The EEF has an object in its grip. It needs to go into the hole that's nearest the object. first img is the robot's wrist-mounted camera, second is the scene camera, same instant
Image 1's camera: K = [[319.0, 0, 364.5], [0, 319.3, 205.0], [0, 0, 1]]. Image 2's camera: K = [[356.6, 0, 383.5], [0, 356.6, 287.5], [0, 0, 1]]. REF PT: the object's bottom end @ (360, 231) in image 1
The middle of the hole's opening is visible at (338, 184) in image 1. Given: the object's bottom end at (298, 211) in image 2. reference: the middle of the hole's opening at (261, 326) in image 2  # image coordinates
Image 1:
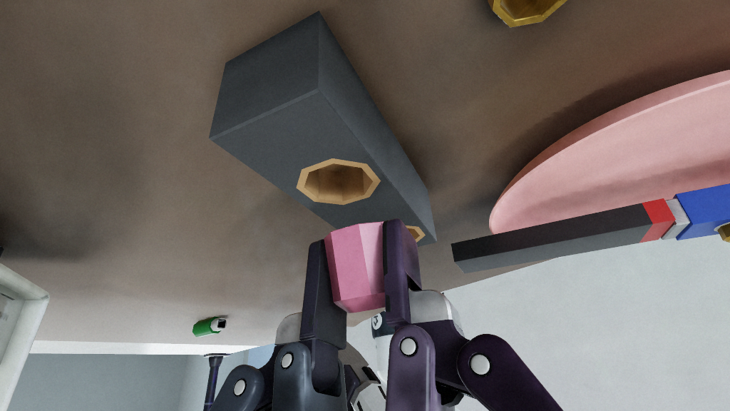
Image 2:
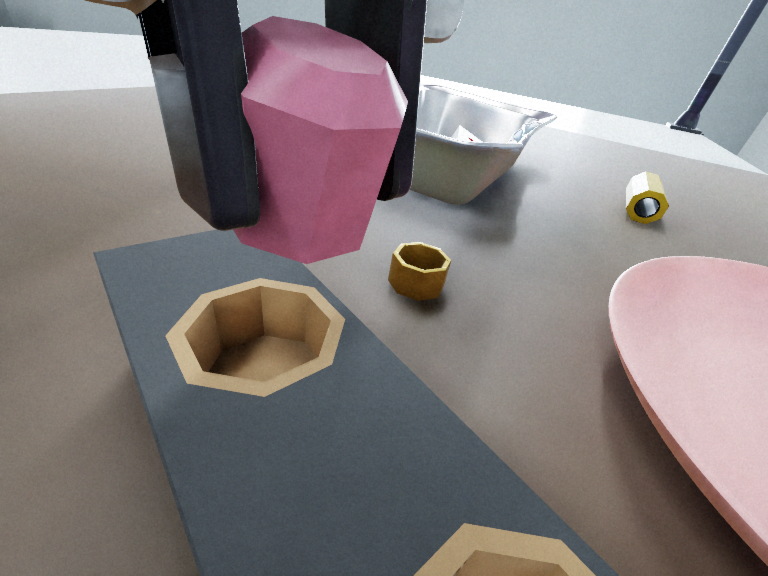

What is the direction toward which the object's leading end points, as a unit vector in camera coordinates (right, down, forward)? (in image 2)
[-0.29, 0.65, 0.70]
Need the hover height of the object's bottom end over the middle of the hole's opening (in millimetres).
26.5 mm
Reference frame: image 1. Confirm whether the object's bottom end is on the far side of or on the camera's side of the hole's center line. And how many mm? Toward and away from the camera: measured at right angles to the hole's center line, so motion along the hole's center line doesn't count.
Camera's side, 5.1 mm
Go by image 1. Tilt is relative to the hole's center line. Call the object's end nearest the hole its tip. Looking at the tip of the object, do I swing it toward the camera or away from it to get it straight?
Away
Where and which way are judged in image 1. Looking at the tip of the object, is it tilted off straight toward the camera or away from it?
Toward
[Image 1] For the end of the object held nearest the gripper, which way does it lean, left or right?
right
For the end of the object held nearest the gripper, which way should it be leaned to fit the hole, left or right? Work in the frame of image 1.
left
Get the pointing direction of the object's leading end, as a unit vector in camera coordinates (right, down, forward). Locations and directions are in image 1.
[-0.18, -0.95, 0.28]
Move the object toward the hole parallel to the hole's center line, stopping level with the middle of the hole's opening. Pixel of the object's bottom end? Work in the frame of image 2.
(299, 311)
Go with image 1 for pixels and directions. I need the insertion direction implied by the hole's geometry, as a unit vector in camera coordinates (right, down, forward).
[-0.06, -0.87, 0.48]
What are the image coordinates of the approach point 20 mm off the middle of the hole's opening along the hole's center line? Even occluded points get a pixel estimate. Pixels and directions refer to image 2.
(255, 251)
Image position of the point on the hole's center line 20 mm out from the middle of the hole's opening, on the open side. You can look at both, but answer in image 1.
(339, 223)
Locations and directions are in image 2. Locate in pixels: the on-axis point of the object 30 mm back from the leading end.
(324, 44)
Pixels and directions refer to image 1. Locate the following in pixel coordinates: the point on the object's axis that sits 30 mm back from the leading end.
(373, 308)
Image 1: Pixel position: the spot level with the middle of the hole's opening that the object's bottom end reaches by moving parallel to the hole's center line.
(356, 177)
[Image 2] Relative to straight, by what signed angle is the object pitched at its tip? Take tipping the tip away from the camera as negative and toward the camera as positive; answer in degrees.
-13°
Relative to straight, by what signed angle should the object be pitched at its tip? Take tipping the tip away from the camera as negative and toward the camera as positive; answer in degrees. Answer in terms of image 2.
+13°
